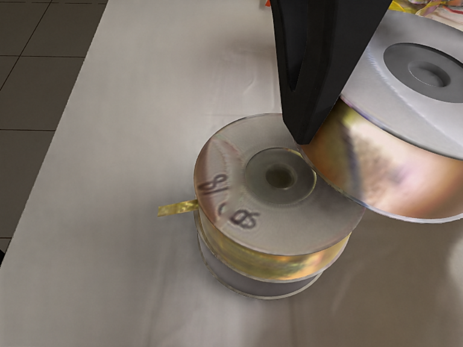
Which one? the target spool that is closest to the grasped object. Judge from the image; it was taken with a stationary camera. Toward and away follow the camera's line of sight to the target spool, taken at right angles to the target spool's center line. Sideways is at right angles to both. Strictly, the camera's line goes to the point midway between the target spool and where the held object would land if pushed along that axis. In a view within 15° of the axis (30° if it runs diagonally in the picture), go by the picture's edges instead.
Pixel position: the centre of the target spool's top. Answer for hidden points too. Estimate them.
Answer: (280, 174)

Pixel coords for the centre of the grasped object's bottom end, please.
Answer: (387, 136)

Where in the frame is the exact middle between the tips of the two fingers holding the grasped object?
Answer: (395, 129)

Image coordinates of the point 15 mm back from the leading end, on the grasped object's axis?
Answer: (410, 101)

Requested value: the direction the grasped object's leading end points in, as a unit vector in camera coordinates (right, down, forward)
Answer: [-0.16, 0.63, 0.76]

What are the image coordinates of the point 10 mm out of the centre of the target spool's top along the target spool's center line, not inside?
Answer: (283, 158)

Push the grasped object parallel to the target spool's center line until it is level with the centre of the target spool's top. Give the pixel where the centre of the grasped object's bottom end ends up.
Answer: (365, 180)

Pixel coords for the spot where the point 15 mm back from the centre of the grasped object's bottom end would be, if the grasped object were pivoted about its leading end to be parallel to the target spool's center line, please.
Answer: (403, 103)

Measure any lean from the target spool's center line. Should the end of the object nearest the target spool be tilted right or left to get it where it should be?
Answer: right

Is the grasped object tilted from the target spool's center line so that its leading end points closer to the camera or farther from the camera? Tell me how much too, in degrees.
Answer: 6.2° closer

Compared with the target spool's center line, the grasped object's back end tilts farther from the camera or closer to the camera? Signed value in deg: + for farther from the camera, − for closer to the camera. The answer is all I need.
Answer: 6.2
